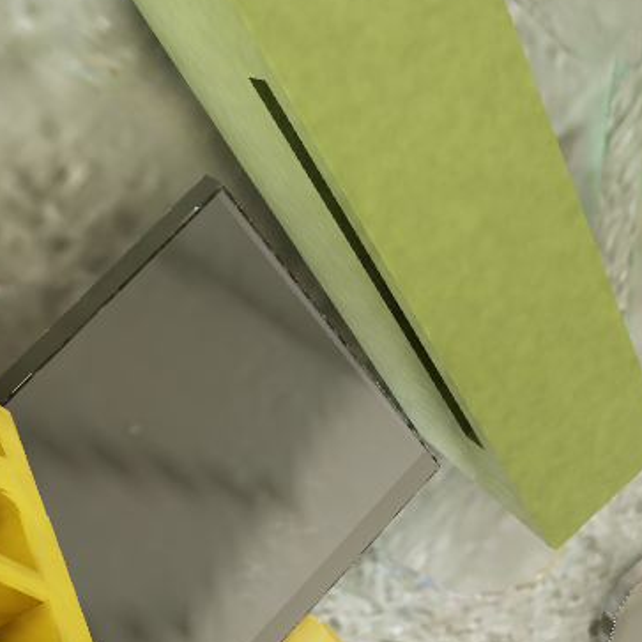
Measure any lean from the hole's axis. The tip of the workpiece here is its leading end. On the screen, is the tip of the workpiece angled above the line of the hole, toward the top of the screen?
Yes

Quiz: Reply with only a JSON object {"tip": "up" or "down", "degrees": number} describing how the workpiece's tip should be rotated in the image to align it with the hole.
{"tip": "down", "degrees": 5.9}

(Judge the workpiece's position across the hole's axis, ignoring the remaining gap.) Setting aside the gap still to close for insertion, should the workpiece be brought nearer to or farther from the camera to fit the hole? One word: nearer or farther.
nearer

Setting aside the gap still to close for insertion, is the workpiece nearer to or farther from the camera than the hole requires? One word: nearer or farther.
farther

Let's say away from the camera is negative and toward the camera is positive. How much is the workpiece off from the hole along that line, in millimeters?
-3 mm

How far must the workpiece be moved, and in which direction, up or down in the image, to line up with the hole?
3 mm up

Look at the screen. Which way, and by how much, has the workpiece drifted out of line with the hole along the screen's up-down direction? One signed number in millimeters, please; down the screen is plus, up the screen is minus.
+3 mm
